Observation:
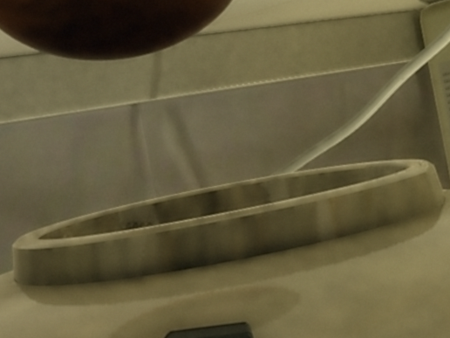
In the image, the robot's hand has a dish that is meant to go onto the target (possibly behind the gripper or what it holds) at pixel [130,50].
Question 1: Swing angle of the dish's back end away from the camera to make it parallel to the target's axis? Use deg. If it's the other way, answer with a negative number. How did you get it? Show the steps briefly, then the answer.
If it were straight, the dish would be seen about 94° from end-on
It's seen about 94° from end-on
Its back end leans 94 - 94 = 0°
Answer: 0

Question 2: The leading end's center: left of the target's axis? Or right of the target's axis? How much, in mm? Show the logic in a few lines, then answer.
Leading end at (221, 196), target at (130, 50)
Gap along the axis ≈ 33.2 mm
Pushed straight on, it lands at (193, 39)
Its miss has a component of 63.5 px right
Scale that way ≈ 4.78 px/mm
Offset = 63.5 / 4.78 = 13.3 mm
Answer: 13.3 mm right

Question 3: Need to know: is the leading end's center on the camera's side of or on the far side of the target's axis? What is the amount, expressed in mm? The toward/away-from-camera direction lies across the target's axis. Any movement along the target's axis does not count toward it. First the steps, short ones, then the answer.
Leading end at (221, 196), target at (130, 50)
Gap along the axis ≈ 33.2 mm
Pushed straight on, it lands at (193, 39)
Its miss has a component of 0.3 px towards the camera
Scale that way ≈ 0.49 px/mm
Offset = 0.3 / 0.49 = 0.6 mm
Answer: 0.6 mm to the camera's side

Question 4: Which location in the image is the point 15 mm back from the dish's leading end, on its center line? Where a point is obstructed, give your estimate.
(236, 267)

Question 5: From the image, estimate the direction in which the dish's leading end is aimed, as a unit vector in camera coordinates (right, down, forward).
[-0.19, -0.98, 0.04]

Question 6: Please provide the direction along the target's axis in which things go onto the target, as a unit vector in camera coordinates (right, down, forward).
[-0.18, -0.98, 0.04]

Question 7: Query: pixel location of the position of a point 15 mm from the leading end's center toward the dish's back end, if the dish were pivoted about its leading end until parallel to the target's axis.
(235, 268)
